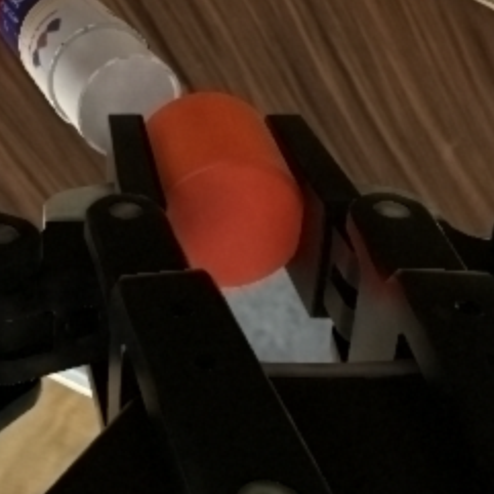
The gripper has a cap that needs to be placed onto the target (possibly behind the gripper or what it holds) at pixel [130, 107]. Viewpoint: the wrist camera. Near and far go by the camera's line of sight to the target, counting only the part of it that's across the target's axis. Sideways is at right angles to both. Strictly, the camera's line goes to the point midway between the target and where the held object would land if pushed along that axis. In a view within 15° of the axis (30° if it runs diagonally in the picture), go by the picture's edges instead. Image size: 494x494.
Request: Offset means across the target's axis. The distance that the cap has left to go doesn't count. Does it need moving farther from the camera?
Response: No.

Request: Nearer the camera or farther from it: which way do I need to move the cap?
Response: Nearer the camera.

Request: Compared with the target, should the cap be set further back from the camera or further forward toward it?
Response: Further forward

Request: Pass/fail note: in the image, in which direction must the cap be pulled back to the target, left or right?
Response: Left

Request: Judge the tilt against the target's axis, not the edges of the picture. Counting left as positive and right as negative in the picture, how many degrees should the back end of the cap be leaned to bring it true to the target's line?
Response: -13°

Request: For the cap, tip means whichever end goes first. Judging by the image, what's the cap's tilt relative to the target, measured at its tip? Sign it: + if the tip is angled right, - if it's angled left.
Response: 13°
